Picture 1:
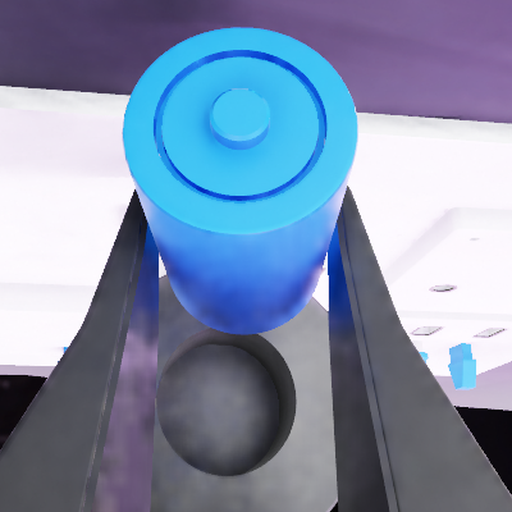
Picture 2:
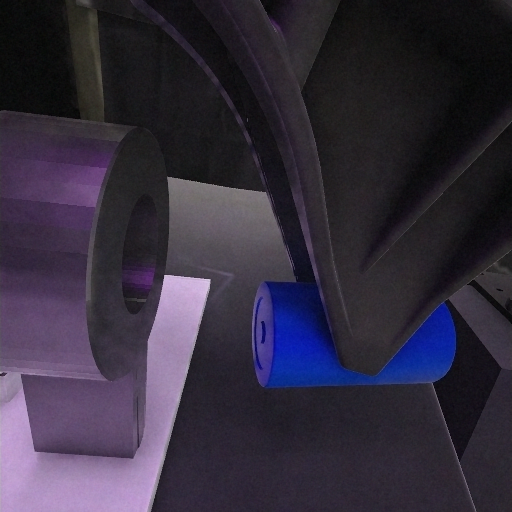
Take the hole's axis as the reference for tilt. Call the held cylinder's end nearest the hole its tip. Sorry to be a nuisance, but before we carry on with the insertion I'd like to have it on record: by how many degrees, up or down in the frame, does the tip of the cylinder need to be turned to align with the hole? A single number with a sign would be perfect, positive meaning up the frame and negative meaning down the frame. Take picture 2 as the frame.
+4°

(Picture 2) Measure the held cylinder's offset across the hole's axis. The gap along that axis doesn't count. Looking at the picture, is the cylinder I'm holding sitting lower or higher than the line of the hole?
lower

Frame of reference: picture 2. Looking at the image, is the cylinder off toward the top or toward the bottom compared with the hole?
It's off toward the bottom of the image.

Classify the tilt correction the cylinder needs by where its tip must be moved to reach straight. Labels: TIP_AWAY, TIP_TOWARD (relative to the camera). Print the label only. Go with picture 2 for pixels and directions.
TIP_AWAY

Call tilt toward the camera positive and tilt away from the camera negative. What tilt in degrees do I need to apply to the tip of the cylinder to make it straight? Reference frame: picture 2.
-8°

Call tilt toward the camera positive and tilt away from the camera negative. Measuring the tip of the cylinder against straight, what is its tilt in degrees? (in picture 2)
+8°

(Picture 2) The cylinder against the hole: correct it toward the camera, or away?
toward the camera

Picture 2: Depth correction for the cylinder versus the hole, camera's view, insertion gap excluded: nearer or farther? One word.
nearer
